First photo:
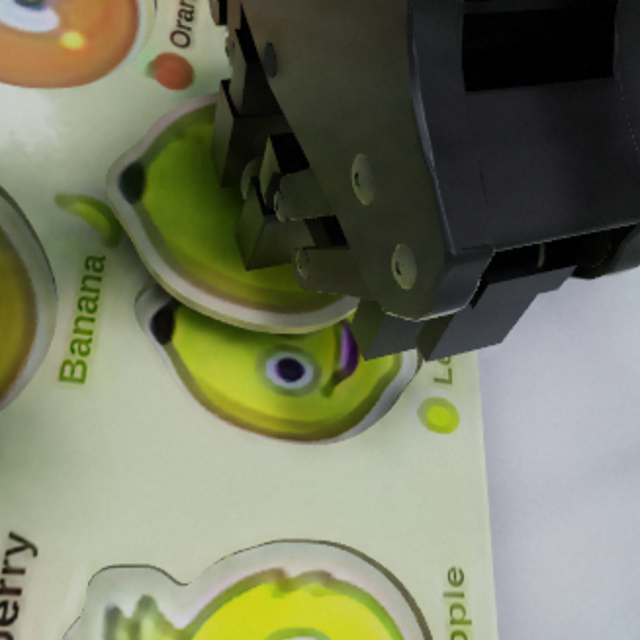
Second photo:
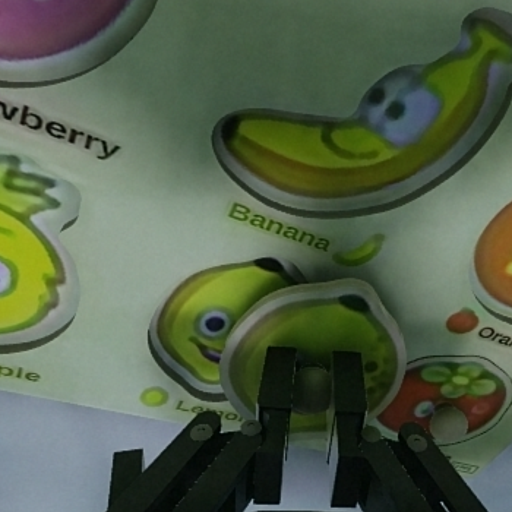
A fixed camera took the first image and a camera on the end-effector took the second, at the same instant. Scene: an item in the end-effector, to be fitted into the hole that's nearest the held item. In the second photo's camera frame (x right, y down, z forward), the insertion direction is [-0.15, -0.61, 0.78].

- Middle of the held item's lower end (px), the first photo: [267, 214]
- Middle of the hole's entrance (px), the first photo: [290, 325]
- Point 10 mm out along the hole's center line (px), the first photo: [304, 301]
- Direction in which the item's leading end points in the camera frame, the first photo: [-0.29, 0.24, 0.93]
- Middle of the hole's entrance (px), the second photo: [243, 337]
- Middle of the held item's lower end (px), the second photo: [313, 362]
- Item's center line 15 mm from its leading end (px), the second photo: [312, 402]
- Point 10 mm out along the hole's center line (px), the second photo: [242, 364]
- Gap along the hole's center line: 11.2 mm
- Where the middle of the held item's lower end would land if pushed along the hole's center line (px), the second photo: [310, 333]
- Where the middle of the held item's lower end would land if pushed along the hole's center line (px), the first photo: [254, 245]
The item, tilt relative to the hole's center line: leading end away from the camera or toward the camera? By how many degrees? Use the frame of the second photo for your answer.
Away, 7 degrees
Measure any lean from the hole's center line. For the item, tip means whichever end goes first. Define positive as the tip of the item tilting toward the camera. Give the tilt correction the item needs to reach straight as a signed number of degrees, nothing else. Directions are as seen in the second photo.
7
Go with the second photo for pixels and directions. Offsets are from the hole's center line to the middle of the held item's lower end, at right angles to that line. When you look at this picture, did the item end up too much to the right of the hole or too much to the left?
right
